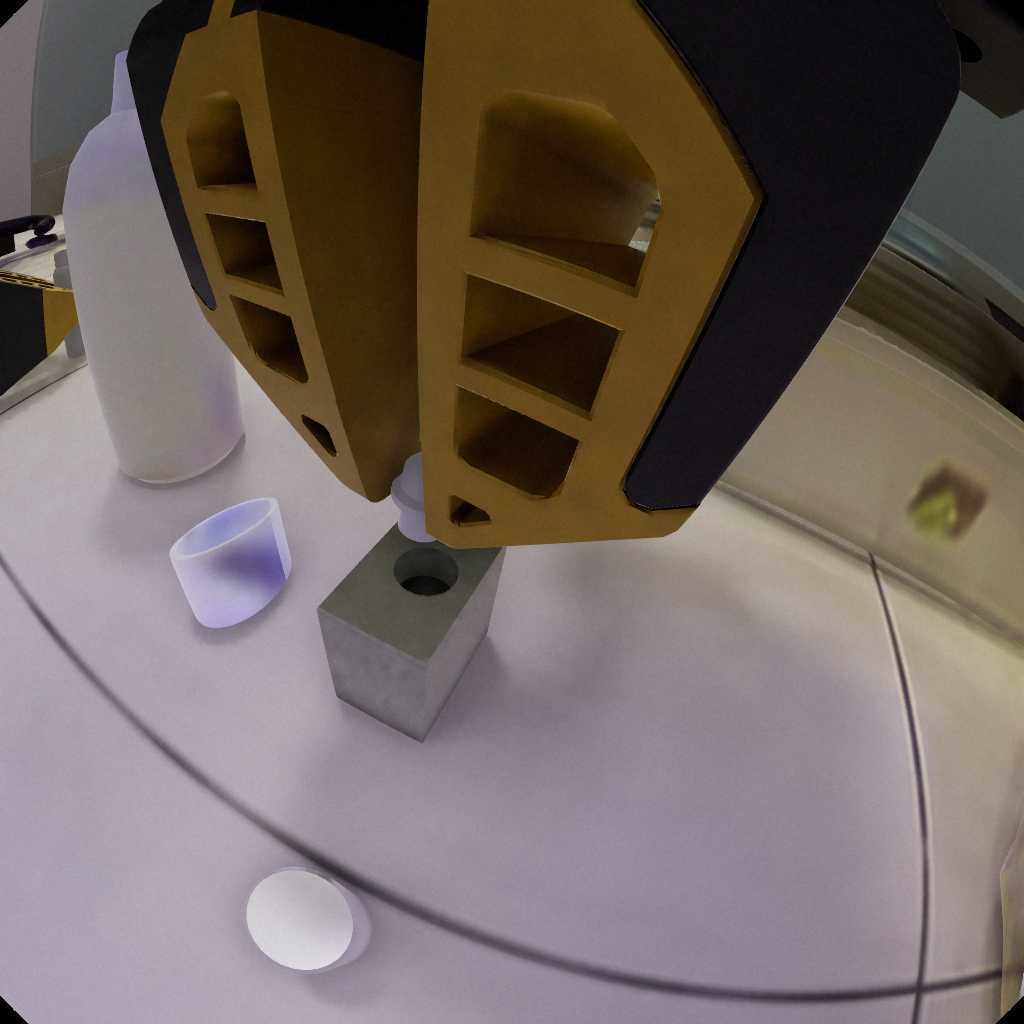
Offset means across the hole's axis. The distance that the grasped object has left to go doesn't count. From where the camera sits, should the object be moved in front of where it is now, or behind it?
behind
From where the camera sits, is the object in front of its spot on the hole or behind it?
in front
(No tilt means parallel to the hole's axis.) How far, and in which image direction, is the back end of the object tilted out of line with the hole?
5° to the right
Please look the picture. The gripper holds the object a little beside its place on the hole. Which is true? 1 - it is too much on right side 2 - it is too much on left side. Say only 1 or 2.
2
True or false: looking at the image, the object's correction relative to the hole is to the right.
True
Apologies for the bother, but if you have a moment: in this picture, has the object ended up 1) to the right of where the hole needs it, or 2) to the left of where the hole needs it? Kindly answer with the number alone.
2
